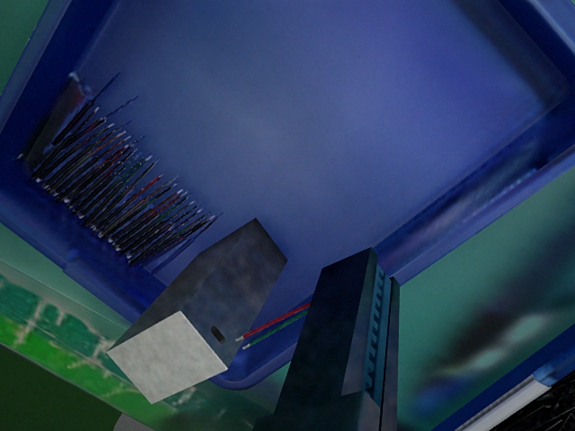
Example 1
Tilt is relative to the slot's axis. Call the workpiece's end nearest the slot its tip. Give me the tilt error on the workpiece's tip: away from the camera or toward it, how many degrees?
Toward the camera, 3°
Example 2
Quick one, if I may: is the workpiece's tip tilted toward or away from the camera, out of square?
Toward
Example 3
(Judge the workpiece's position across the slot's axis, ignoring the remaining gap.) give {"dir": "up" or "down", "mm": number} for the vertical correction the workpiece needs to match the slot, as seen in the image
{"dir": "up", "mm": 6}
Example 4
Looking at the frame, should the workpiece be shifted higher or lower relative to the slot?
Higher
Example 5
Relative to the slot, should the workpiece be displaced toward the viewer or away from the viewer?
Away from the viewer
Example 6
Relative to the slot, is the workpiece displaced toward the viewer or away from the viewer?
Toward the viewer
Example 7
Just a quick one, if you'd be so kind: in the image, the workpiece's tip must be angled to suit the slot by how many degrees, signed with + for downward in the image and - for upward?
-2°
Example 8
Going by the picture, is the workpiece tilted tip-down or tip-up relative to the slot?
tip-down
